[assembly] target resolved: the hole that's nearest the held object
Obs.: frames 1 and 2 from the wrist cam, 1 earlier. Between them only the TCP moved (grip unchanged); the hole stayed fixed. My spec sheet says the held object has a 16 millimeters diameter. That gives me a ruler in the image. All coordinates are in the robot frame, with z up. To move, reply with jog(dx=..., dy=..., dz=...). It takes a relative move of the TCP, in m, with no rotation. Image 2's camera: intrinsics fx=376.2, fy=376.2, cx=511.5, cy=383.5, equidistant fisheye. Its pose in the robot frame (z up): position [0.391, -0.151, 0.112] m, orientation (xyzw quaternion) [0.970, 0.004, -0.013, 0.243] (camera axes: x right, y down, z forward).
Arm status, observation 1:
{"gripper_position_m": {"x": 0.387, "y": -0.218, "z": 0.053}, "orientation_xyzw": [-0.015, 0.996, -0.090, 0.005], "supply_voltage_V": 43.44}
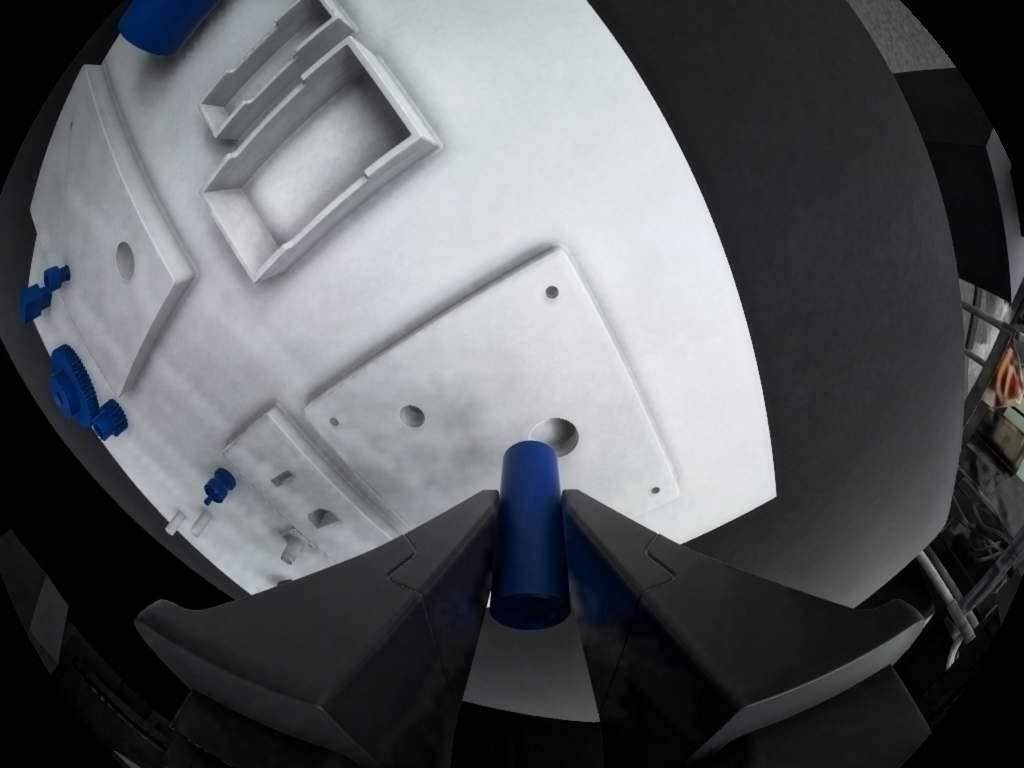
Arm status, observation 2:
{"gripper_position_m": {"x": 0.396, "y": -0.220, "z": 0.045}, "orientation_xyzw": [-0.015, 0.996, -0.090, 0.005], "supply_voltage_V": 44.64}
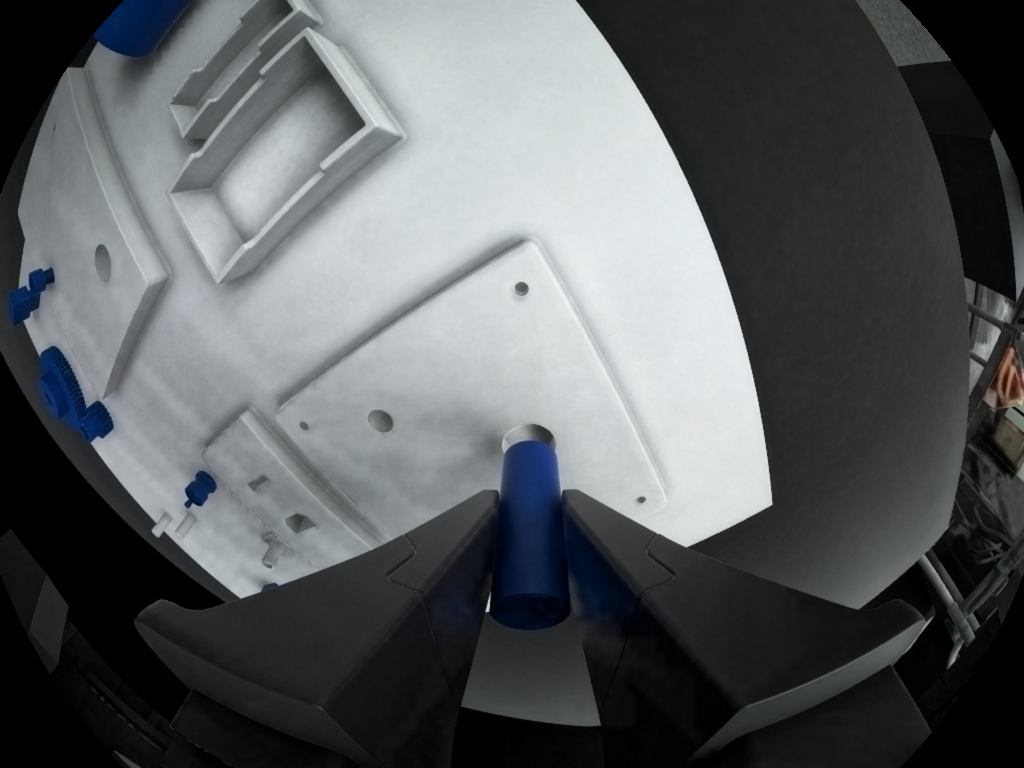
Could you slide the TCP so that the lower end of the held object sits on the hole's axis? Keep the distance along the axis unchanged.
jog(dx=0.000, dy=-0.004, dz=0.000)
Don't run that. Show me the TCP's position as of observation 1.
{"x": 0.387, "y": -0.218, "z": 0.053}
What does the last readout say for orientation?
[-0.015, 0.996, -0.090, 0.005]
